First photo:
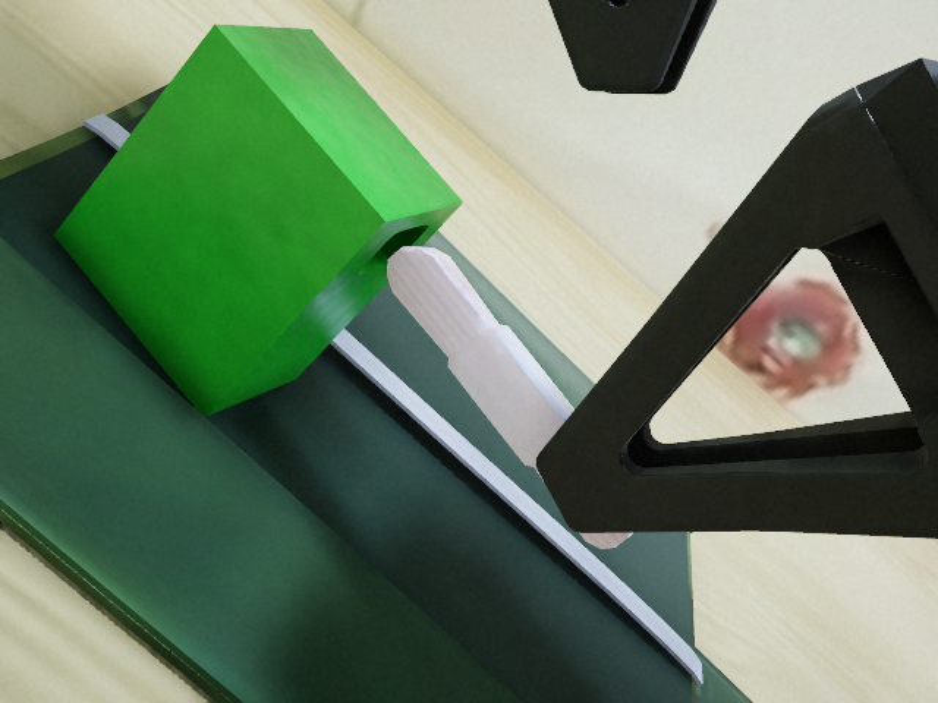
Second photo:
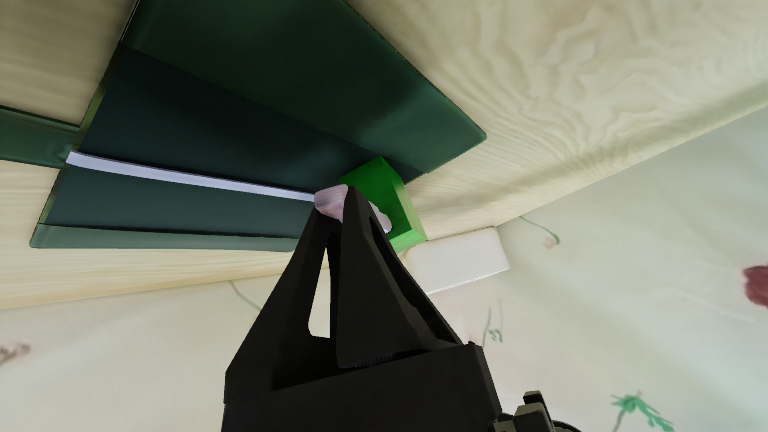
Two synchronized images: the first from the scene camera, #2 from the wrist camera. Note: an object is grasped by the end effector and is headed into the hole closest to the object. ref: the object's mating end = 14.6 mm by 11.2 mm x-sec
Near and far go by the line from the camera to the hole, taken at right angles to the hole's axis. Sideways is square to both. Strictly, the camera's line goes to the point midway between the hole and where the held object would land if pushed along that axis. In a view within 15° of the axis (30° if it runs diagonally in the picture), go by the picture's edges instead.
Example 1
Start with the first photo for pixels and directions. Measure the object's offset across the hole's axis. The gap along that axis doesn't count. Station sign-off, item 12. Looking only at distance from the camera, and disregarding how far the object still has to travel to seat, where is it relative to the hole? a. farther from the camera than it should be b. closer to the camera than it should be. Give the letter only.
b
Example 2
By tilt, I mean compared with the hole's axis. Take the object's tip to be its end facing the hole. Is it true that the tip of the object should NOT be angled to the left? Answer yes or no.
no
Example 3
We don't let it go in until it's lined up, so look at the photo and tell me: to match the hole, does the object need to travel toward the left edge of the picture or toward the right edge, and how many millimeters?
Toward the left edge, 1 mm
